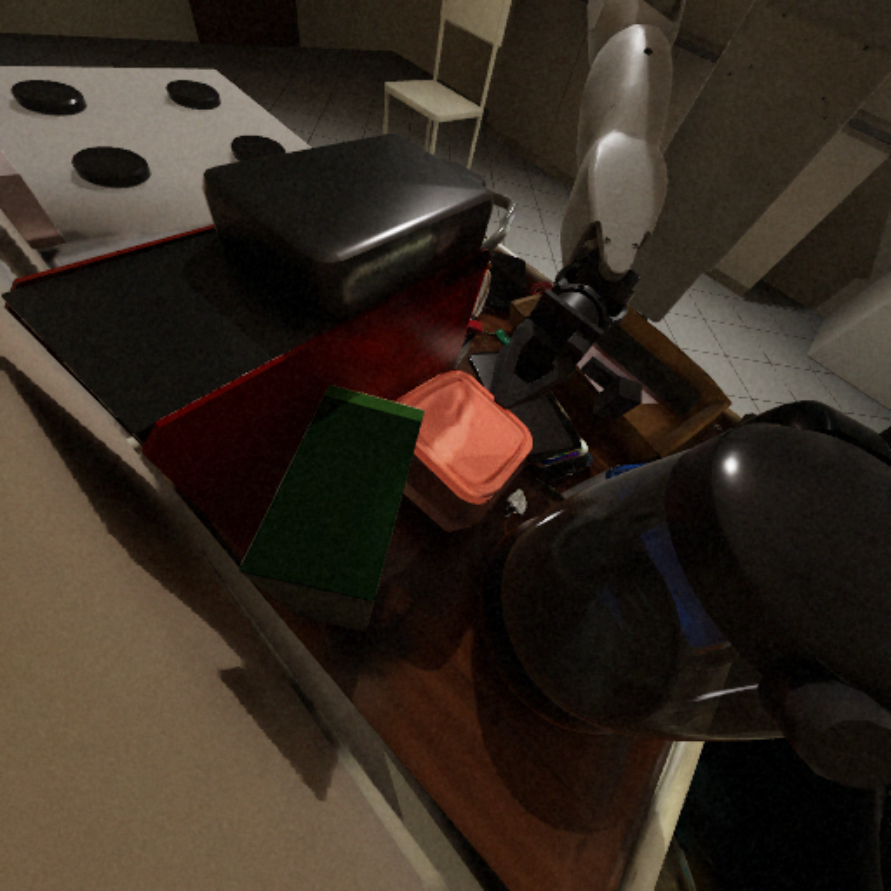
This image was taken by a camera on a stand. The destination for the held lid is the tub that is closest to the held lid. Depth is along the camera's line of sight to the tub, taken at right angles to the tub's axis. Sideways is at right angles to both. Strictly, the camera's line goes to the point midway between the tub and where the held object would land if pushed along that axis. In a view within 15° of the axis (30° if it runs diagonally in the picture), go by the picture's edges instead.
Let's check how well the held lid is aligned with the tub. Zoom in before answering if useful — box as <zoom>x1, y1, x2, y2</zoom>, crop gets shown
<zoom>340, 380, 570, 610</zoom>
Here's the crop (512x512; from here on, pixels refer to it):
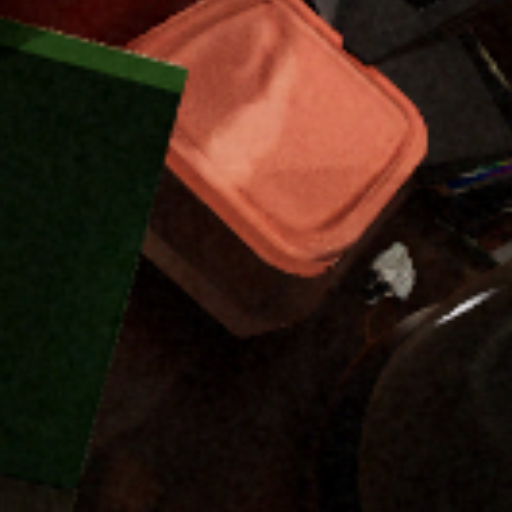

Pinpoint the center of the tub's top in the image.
(265, 169)

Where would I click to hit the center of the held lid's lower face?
(276, 115)

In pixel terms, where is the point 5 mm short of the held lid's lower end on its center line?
(282, 107)

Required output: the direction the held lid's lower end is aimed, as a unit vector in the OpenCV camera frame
[-0.42, 0.55, 0.72]

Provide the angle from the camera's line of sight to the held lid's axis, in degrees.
48

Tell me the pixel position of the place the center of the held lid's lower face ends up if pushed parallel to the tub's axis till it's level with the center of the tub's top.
(264, 139)

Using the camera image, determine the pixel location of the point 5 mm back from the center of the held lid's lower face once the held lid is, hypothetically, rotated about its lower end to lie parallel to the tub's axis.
(279, 107)

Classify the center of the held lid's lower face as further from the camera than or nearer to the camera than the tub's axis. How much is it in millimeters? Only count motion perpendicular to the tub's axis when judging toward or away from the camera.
13 mm further

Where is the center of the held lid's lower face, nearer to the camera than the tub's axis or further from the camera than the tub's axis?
Further

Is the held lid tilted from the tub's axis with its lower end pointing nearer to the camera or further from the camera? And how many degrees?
10° nearer

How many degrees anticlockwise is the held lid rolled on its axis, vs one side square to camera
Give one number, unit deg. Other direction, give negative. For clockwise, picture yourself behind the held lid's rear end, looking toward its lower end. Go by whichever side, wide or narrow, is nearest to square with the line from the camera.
-7

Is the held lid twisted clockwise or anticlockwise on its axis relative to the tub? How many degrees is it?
0°

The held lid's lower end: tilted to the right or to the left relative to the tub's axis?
Left

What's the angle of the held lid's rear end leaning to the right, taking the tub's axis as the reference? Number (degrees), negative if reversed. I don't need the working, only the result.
10
